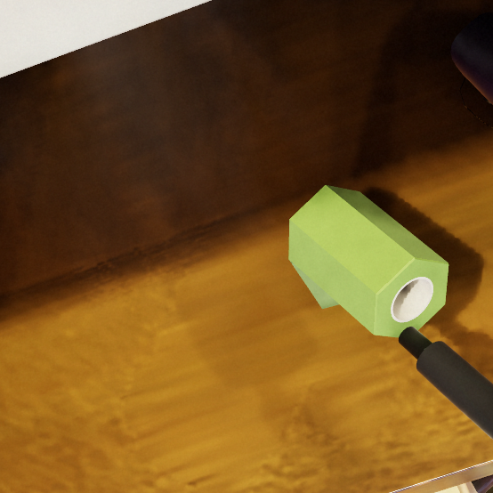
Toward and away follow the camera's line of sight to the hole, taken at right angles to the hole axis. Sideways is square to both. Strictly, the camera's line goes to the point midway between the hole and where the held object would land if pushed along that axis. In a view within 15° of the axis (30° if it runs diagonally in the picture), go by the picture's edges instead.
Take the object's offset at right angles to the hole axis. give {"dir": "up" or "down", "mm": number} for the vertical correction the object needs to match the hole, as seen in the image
{"dir": "up", "mm": 8.2}

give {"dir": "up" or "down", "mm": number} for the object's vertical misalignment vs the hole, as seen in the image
{"dir": "down", "mm": 8.2}

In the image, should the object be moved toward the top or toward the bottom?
Top

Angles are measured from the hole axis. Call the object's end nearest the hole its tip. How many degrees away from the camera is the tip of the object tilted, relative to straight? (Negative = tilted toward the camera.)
-5.1°
